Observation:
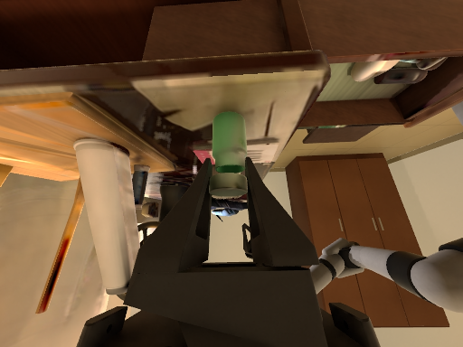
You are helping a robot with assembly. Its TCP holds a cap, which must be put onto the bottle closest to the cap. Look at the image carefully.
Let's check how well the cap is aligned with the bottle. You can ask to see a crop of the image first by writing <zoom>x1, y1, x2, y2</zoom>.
<zoom>170, 120, 270, 220</zoom>
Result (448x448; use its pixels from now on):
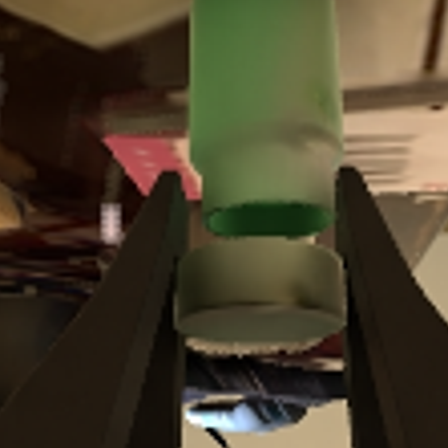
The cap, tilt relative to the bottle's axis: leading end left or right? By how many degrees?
Right, 0.8°
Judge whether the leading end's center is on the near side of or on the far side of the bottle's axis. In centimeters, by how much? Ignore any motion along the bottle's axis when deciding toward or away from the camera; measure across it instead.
Hard to tell from this view: somewhere between 0.40 cm to the near side and 0.70 cm to the far side. I'd look again from closer, or from another side.
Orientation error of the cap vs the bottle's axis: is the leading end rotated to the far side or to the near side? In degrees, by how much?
Far side, 4.5°
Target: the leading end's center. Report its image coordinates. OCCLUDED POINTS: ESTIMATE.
(260,266)
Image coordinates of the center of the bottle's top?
(268,223)
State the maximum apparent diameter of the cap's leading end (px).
166 px
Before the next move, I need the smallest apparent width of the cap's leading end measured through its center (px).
56 px
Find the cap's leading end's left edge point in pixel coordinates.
(177,267)
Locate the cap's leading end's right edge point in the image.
(343,266)
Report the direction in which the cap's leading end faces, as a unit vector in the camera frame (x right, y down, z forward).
[-0.01, -0.93, 0.37]
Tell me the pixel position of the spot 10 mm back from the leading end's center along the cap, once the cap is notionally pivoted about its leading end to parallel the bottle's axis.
(261,323)
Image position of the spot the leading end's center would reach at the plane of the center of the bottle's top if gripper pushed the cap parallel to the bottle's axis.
(259,221)
